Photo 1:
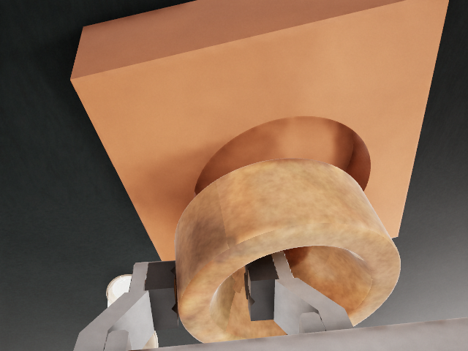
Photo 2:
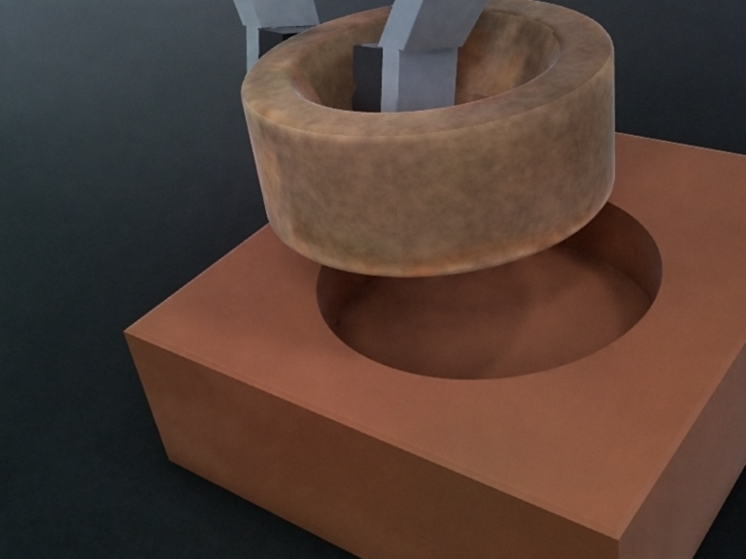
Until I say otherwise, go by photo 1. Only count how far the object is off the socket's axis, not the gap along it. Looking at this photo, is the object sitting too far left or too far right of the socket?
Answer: It's sitting too far left.
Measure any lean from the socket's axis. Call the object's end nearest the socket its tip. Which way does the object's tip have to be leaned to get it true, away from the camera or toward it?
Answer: Toward
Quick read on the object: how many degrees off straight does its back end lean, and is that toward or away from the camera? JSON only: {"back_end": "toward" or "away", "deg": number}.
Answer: {"back_end": "toward", "deg": 2}
